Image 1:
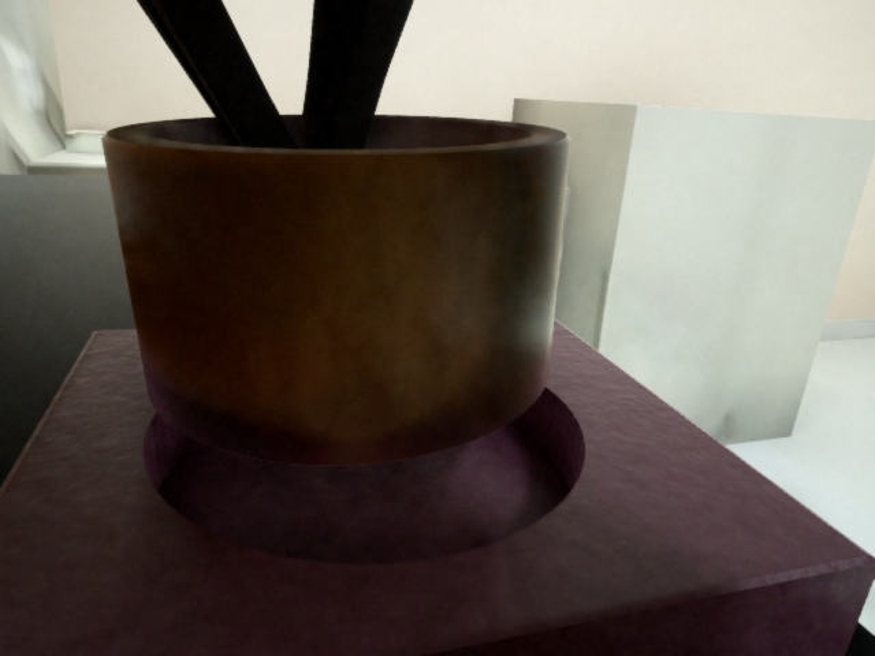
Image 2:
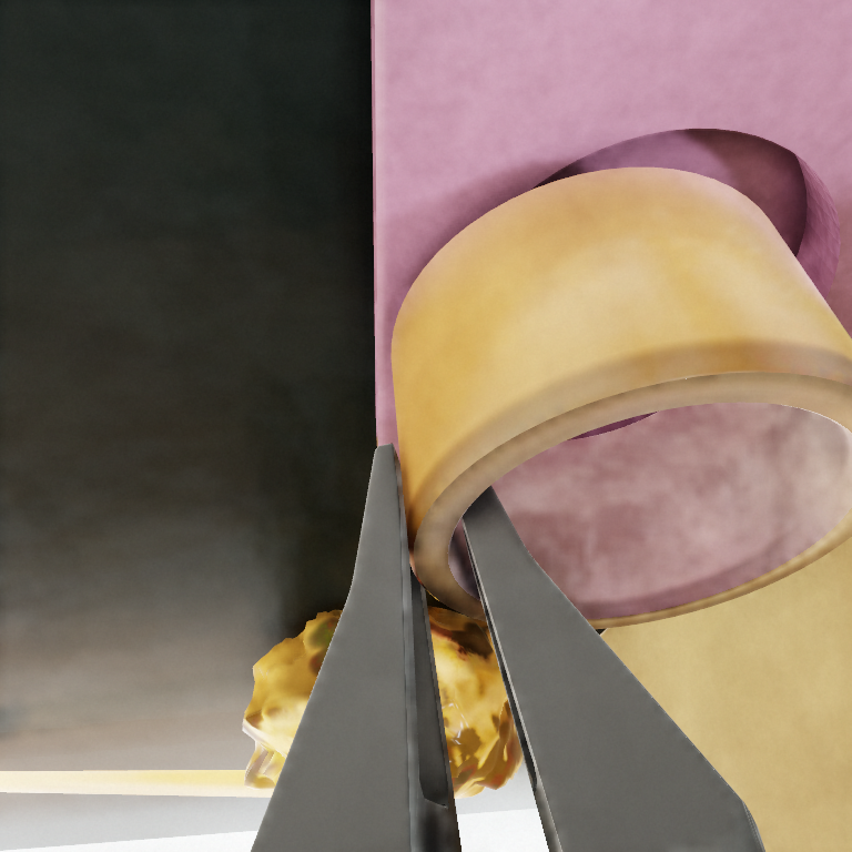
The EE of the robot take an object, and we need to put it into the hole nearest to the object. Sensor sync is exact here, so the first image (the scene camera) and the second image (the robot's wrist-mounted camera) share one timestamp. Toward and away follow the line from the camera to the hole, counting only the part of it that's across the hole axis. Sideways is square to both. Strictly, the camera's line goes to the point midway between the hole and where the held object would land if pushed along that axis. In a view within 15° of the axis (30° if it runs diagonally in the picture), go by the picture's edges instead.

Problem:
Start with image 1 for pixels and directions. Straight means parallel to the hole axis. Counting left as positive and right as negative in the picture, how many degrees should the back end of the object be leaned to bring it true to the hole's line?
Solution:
-3°
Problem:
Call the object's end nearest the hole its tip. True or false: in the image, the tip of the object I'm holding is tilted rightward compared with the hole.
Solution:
True
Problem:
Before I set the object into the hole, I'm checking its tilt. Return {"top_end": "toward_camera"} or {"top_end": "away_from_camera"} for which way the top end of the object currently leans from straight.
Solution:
{"top_end": "toward_camera"}
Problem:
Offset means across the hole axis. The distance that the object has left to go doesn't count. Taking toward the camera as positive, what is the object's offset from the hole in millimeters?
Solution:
-13.7 mm
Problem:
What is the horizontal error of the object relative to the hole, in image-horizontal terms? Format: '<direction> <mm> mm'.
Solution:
left 3.8 mm
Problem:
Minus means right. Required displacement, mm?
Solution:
-3.8 mm
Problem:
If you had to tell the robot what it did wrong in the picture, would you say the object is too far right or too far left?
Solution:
I'd say it's too far left.
